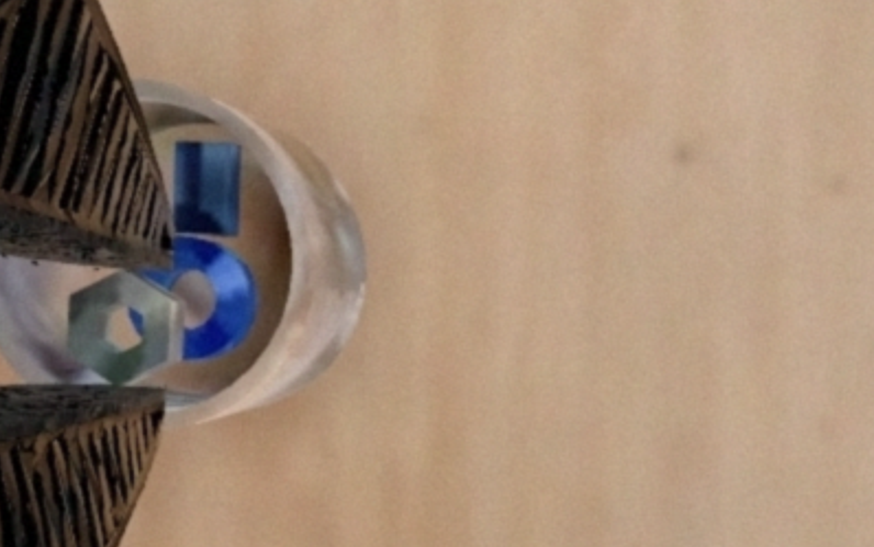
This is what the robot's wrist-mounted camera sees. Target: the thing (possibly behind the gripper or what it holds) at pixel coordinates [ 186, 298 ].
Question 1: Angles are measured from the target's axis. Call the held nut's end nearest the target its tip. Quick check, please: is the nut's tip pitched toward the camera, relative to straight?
No

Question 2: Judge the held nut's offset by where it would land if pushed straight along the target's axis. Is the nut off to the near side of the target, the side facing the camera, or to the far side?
near

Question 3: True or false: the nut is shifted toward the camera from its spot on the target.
True

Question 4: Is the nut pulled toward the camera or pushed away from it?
pulled

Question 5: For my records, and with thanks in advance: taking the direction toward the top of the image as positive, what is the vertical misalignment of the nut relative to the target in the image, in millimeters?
-4 mm

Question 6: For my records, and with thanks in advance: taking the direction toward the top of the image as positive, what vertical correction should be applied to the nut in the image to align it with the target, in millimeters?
+4 mm
